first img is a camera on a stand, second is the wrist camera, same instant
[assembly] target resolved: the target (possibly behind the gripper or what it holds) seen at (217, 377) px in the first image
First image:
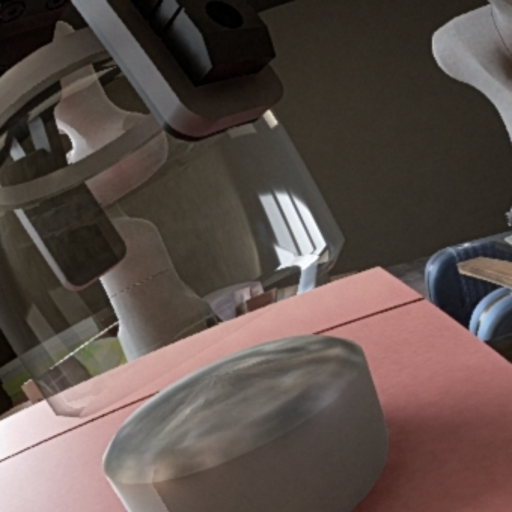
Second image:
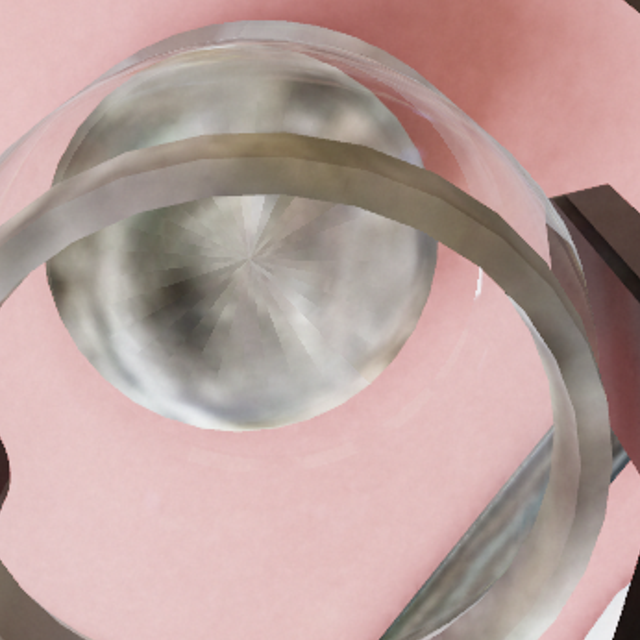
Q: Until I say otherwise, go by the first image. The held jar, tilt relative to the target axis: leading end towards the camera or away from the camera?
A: Towards
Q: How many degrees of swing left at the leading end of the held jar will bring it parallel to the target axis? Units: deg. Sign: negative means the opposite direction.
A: 7
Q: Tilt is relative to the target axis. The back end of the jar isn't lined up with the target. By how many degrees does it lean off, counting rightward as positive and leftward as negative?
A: -7°
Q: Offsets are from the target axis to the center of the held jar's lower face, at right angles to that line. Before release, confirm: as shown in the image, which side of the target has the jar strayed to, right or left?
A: Right
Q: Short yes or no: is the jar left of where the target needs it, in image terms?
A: No
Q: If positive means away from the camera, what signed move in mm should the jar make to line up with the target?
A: +1.5 mm
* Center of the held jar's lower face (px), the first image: (202, 331)
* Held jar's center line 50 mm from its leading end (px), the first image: (99, 153)
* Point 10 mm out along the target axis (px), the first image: (200, 340)
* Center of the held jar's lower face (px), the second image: (267, 271)
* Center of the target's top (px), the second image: (251, 259)
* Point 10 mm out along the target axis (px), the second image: (255, 274)
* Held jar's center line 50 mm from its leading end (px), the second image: (264, 434)
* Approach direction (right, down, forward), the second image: [-0.15, -0.31, 0.94]
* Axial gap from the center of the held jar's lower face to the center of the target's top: 11.9 mm
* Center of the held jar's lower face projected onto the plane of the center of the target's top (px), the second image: (261, 254)
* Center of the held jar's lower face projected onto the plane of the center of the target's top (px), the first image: (222, 376)
